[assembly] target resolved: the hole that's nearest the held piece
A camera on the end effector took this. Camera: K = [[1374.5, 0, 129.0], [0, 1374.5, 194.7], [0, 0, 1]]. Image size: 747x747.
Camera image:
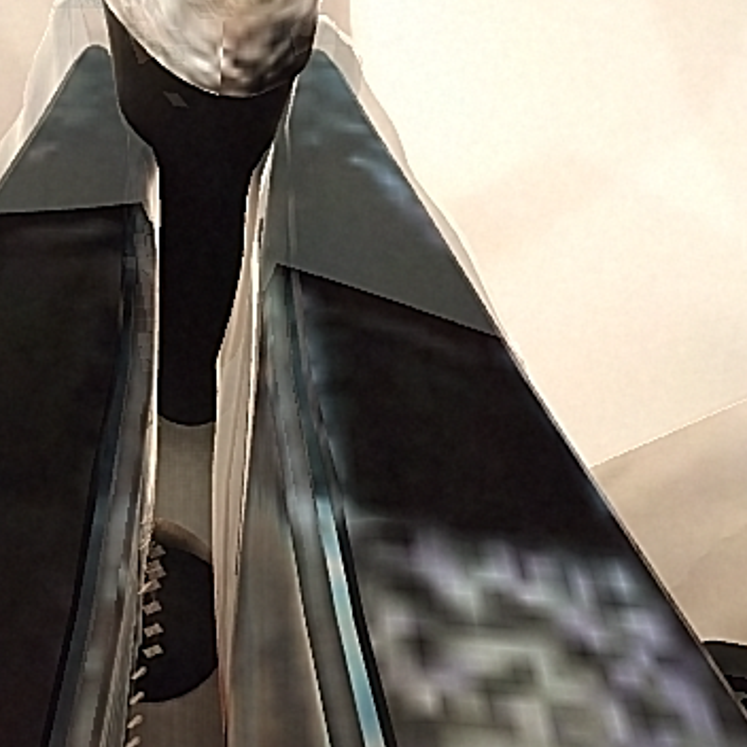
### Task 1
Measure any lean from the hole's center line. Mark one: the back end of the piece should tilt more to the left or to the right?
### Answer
left
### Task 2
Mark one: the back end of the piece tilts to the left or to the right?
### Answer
right
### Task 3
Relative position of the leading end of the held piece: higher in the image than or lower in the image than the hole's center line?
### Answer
Higher
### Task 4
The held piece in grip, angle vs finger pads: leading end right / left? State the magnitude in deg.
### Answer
Right, 2.3°
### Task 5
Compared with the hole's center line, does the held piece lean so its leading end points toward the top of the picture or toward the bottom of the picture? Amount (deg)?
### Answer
Down, 17.4°
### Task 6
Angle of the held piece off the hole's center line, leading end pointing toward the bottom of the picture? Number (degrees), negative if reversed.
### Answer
17.4
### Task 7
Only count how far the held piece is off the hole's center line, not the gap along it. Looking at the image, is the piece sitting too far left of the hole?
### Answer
No
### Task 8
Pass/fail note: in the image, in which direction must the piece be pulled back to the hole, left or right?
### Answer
Left
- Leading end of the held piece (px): (190, 388)
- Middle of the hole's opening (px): (145, 607)
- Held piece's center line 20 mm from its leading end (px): (195, 98)
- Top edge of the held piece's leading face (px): (189, 348)
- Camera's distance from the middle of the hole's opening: 8.5 cm
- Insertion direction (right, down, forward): [0.12, 0.38, 0.92]
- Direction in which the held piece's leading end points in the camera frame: [0.03, 0.64, 0.77]
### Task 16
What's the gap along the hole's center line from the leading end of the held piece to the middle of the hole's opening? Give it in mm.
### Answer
Can't tell exactly from nearly end-on: about 14 to 25 mm. A side view would settle it.
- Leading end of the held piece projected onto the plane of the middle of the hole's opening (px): (214, 469)
